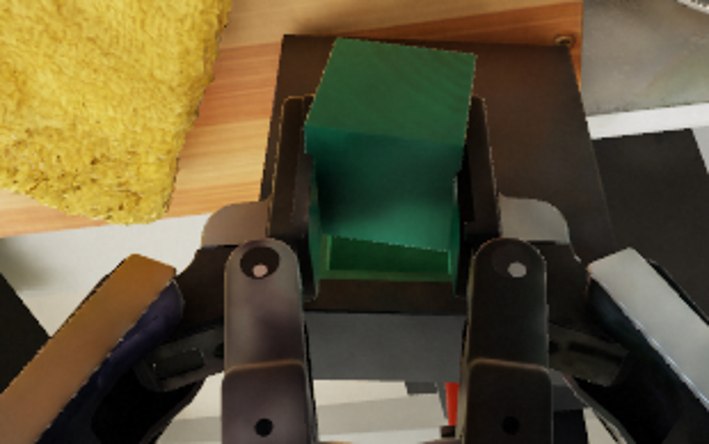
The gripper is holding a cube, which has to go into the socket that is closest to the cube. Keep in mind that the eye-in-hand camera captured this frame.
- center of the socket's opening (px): [392, 219]
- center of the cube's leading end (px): [390, 194]
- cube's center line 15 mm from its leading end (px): [392, 142]
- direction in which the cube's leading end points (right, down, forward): [-0.04, 0.69, 0.72]
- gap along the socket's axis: 19.7 mm
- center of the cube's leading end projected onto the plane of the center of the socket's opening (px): [385, 248]
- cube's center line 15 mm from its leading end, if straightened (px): [393, 146]
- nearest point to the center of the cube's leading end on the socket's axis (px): [397, 164]
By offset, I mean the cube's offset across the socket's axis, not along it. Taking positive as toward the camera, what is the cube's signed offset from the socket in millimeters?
+9.0 mm
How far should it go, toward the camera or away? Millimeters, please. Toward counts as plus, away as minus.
-9.0 mm
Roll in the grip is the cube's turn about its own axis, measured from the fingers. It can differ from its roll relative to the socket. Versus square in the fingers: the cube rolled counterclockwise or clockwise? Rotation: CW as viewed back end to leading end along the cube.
clockwise
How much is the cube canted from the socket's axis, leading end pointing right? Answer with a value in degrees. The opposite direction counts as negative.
1
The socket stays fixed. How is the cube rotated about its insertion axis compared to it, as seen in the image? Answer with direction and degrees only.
clockwise 9 degrees
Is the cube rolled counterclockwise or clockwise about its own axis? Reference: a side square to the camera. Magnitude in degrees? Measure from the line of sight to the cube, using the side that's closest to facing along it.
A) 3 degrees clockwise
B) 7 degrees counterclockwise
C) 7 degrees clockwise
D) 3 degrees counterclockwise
C
